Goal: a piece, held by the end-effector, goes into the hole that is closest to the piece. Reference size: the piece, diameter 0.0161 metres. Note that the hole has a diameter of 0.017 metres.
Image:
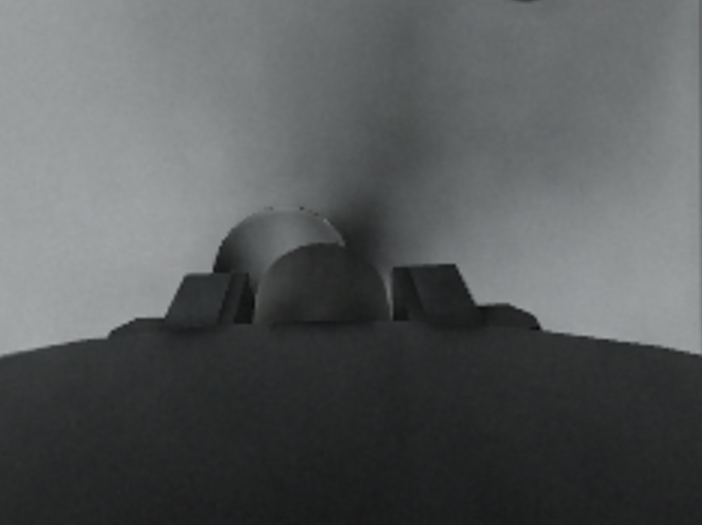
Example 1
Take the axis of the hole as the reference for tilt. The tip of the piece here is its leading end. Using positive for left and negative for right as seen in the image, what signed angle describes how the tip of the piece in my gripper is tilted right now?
-9°
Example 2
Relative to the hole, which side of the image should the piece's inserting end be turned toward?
Left
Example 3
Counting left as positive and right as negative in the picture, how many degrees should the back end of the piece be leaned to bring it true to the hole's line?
-9°
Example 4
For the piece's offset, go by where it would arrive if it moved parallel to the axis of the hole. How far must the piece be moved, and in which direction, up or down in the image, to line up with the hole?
2.6 mm up
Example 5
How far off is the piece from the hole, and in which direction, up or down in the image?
2.6 mm down
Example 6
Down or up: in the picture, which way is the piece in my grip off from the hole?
down
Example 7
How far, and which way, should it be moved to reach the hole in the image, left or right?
3.9 mm left
